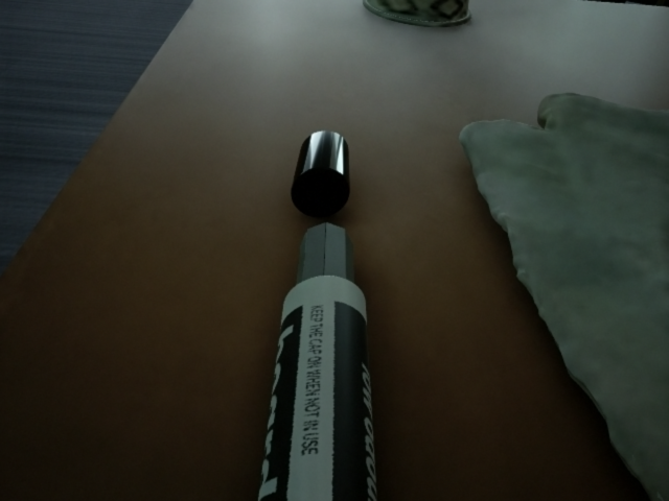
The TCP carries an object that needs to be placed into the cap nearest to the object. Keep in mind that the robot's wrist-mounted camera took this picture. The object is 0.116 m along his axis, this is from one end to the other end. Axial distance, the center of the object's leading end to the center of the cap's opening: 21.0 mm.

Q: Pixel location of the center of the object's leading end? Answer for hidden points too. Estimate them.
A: [326, 244]
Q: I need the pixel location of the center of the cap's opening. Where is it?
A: [320, 193]
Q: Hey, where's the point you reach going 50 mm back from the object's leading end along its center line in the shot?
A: [321, 398]
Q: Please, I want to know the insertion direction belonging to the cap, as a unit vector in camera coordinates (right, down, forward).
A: [0.04, -0.64, 0.77]
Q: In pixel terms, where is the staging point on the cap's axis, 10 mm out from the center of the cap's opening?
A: [318, 213]
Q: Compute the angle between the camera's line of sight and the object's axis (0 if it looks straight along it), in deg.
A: 34 degrees
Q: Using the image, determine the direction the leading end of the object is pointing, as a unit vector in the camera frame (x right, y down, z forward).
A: [0.01, -0.57, 0.82]
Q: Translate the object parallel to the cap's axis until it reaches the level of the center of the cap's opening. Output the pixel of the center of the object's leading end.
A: [330, 199]
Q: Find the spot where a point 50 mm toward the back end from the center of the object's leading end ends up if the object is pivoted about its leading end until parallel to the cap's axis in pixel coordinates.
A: [314, 412]
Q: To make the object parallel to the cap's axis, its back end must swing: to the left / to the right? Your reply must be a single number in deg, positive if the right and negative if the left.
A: -1
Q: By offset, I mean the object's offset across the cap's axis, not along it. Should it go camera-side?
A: Yes.
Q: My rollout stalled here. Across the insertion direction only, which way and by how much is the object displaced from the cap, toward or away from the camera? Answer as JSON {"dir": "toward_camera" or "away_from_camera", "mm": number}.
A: {"dir": "away_from_camera", "mm": 1.7}
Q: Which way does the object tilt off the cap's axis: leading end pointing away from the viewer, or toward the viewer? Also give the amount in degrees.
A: Away, 5 degrees
